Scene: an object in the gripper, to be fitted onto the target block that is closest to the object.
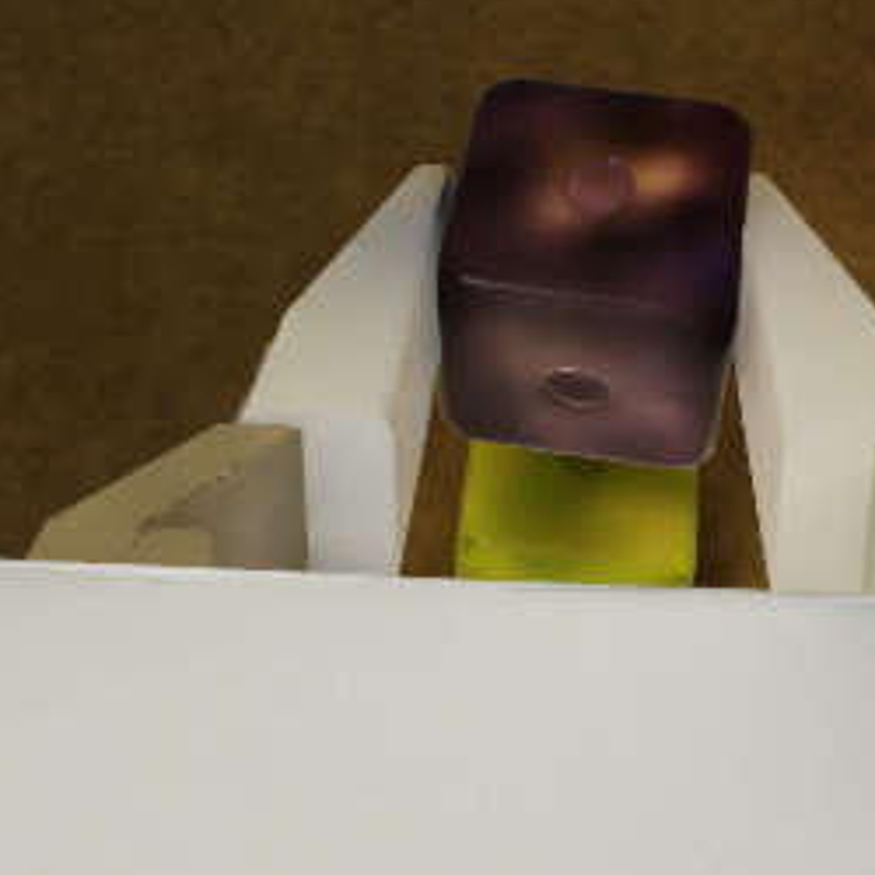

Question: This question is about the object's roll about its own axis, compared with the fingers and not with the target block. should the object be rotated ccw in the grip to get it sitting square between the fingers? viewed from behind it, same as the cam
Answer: yes
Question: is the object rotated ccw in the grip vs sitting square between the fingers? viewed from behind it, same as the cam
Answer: no
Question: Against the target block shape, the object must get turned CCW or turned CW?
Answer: CCW
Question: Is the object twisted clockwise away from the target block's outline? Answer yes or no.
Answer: Yes
